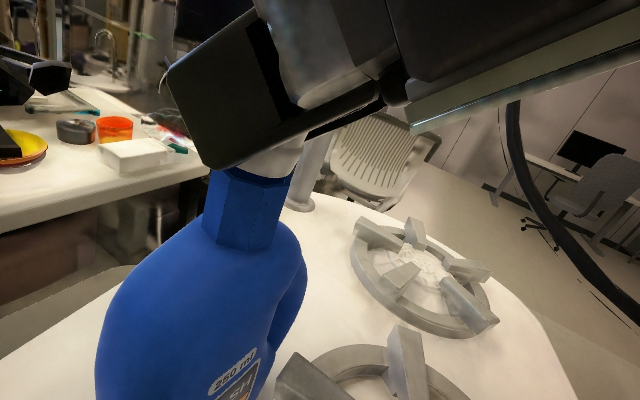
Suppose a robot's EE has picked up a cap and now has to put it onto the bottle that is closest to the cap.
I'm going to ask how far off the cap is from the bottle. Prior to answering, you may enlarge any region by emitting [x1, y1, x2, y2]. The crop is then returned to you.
[170, 100, 340, 270]
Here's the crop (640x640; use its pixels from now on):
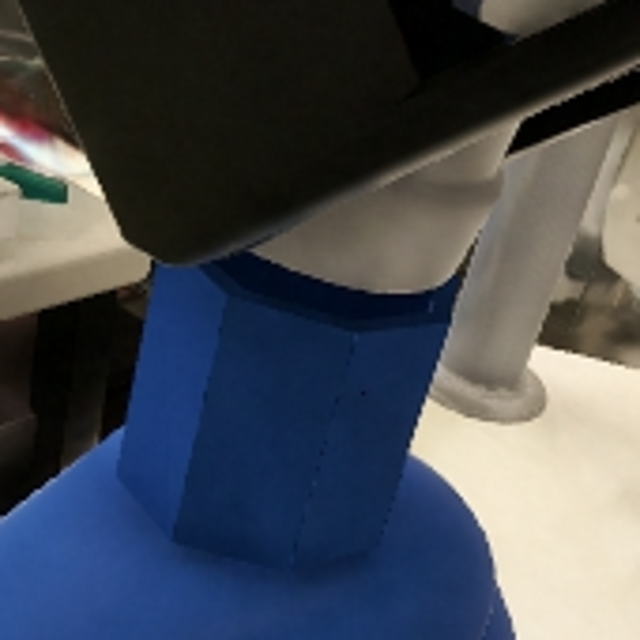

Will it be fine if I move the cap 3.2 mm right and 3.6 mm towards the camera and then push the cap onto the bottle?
No. Swing the cap's top 11.7° left and 3.1° away from the camera, pivoting on its leading end. Then make that move, and guide it straight on.
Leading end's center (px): x=290, y=178
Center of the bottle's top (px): x=321, y=257
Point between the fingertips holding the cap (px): x=250, y=89
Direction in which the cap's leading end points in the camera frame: [-0.52, 0.75, 0.41]
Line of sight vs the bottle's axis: 66.6°
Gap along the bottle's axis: 3.4 mm
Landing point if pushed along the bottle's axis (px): x=279, y=224
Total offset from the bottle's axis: 4.8 mm
